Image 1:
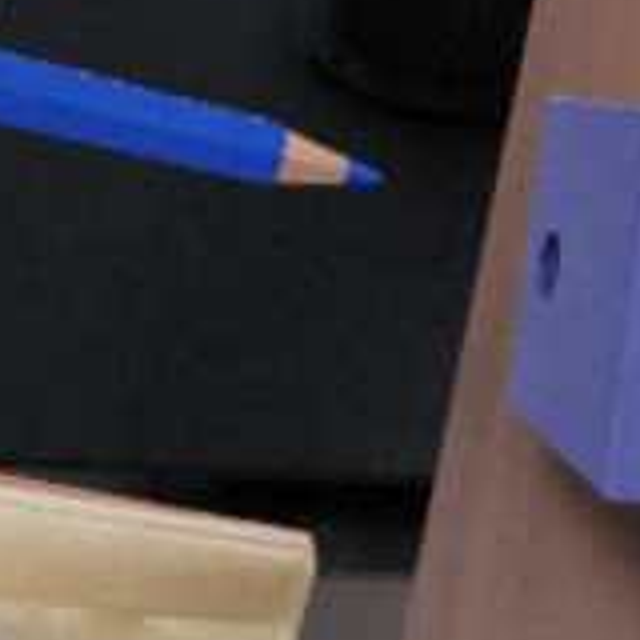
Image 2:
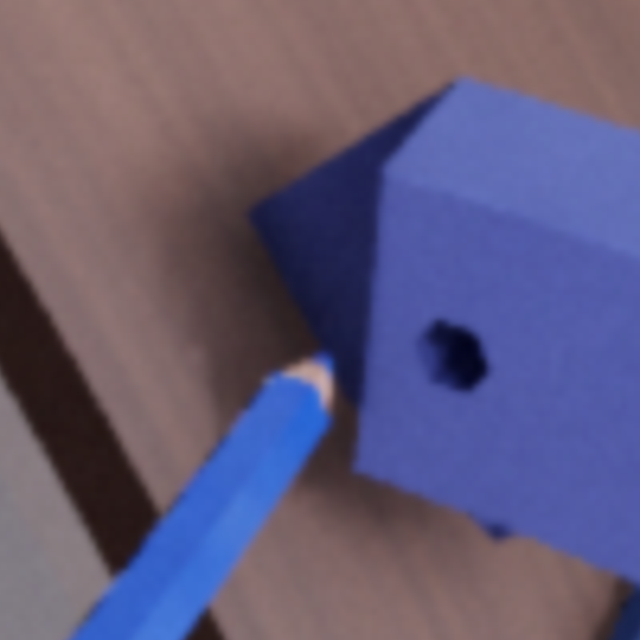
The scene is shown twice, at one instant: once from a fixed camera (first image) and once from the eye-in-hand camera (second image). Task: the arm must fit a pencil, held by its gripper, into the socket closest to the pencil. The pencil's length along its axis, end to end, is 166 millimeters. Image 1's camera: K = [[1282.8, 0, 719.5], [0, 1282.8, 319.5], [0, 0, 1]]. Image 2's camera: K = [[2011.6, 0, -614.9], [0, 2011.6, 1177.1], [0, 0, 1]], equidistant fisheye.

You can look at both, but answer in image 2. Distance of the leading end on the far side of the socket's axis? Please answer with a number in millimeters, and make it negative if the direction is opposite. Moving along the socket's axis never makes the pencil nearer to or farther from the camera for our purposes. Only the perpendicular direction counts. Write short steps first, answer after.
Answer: Image 2: leading end at (326,360), socket at (451,356)
Image 1: leading end at (379,179), socket at (549,264)
Let g be the gap along the axis, d the offset away from image 2's camera, and s the offset to the right in image 2
s ≈ -9.5 mm
In image 2 it looks 7.7 mm out along the axis: 0.57 g + 0.82 d + 0.03 s = 7.7
In image 1 it looks 19.5 mm out along the axis: 0.95 g + 0.16 d - 0.26 s = 19.5
Solving: g = 18.4 mm, d = -3.1 mm
=> -3.1
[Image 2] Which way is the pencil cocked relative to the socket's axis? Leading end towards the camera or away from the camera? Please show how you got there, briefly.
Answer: Leading end at (326,360)
30 mm back along its center line: (229,496)
If it were straight, that would be at (197,521)
The difference has a component of 37.7 px towards the camera
At about 8.55 px/mm, that's 37.7 / 8.55 = 4.4 mm
Its rear end leans asin(4.4 / 30) = 8° that way, so its leading end points away from the camera
=> away
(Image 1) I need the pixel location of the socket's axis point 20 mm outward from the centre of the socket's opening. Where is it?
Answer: (367,246)
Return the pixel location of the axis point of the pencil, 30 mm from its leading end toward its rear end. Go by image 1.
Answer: (82,106)
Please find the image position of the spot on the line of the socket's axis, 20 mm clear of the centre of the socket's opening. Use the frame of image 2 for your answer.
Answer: (385,451)
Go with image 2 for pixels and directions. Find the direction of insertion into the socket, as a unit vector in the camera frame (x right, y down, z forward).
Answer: [0.65, -0.70, 0.31]
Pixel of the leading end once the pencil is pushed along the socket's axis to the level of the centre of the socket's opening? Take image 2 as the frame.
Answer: (390,278)
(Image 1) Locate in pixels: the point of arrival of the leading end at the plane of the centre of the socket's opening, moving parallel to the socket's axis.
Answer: (538,199)
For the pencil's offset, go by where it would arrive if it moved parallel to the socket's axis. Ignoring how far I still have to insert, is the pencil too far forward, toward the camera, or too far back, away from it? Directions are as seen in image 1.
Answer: It's too far back.
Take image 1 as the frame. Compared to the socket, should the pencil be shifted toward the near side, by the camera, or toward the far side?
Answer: Toward the near side, 6.7 mm.
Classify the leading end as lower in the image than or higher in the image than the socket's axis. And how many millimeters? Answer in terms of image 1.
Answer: higher, 7.3 mm
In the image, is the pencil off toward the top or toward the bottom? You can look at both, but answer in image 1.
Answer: Top
